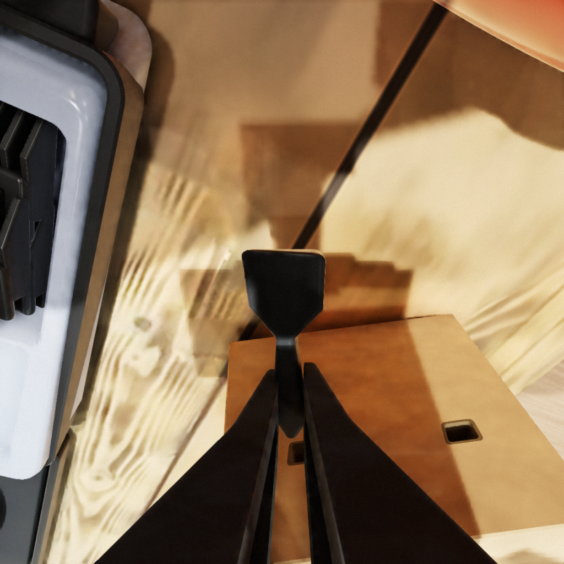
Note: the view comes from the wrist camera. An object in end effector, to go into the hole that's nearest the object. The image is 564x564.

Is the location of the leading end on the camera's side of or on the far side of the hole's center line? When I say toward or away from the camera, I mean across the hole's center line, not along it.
Camera's side

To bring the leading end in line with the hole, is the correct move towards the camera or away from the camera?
Away

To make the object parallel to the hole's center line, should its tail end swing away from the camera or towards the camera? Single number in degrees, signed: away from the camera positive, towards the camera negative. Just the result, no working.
+0.6

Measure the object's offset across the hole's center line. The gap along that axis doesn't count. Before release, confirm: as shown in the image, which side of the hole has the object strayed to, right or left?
Left

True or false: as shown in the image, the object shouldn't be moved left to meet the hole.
True

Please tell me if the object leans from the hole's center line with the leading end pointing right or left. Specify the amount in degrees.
Left, 3.3 degrees
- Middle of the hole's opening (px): (304, 451)
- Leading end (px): (292, 433)
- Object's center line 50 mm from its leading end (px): (286, 308)
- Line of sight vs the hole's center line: 33.3 degrees
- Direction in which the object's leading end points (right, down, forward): [0.05, 0.84, 0.54]
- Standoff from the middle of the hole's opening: 16.2 mm
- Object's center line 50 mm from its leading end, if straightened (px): (275, 308)
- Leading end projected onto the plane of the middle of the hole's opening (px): (296, 463)
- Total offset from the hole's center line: 5.0 mm
